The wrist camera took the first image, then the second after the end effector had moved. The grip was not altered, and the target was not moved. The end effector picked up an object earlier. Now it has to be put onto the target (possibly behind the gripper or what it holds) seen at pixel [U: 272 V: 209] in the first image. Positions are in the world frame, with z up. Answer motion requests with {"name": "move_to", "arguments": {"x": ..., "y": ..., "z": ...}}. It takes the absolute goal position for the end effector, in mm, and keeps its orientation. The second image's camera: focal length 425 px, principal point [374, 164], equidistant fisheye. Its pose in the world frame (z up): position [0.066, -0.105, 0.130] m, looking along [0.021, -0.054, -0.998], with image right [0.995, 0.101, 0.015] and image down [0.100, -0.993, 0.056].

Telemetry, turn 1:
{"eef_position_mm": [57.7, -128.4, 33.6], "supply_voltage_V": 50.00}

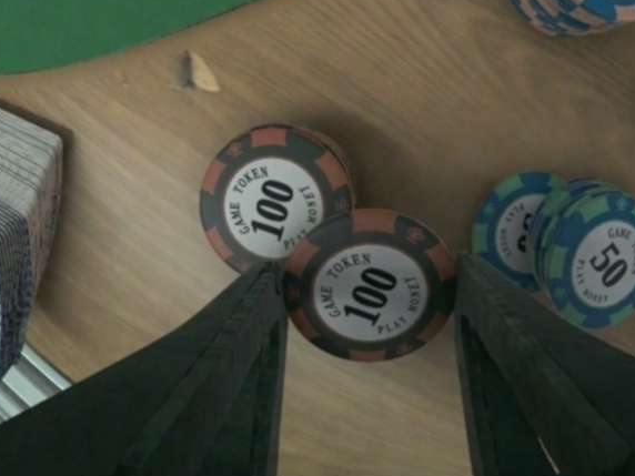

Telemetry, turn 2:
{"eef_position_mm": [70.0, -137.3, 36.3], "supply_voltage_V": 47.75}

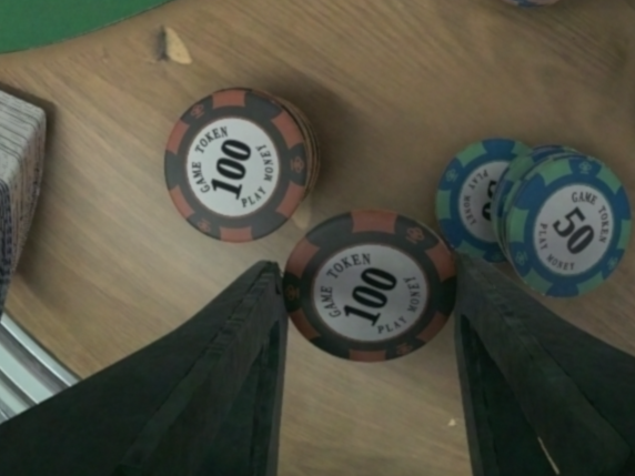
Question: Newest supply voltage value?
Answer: 47.75 V

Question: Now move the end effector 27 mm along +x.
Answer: {"name": "move_to", "arguments": {"x": 97.0, "y": -137.3, "z": 36.3}}
